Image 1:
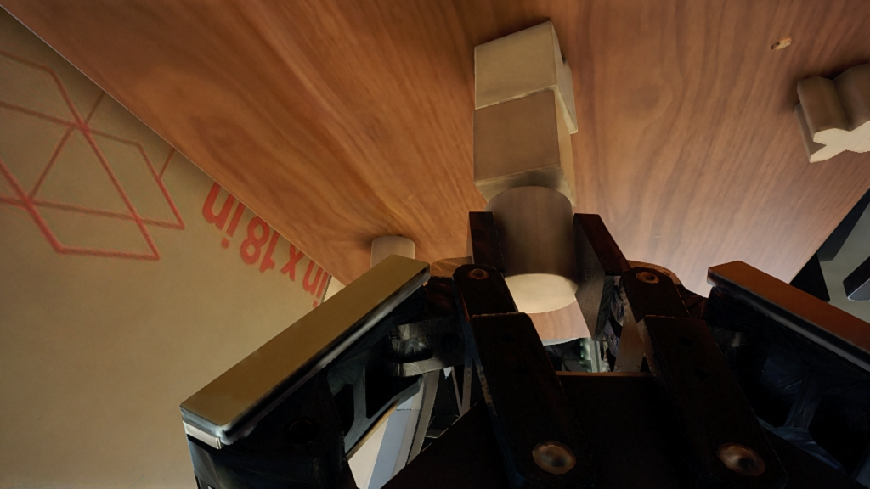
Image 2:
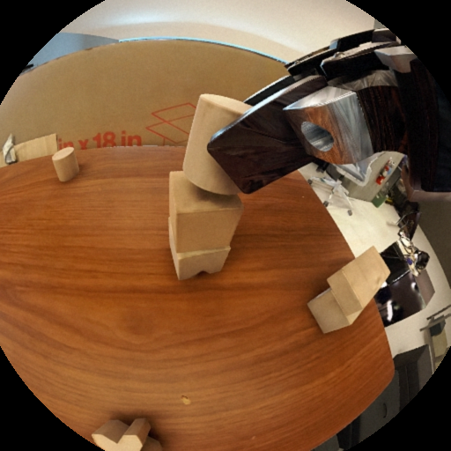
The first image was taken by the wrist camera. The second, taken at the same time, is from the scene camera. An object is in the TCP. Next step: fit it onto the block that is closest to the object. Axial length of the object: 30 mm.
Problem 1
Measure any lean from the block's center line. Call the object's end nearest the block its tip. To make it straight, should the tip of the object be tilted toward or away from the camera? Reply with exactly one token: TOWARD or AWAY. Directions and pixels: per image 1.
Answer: TOWARD
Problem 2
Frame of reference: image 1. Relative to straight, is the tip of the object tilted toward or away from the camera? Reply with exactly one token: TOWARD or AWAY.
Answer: AWAY
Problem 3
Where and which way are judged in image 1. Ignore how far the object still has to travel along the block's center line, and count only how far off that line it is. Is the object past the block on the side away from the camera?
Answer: No
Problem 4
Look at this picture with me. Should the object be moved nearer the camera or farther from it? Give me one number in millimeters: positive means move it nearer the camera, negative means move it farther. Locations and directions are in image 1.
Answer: -3.8 mm
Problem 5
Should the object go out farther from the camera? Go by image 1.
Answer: Yes
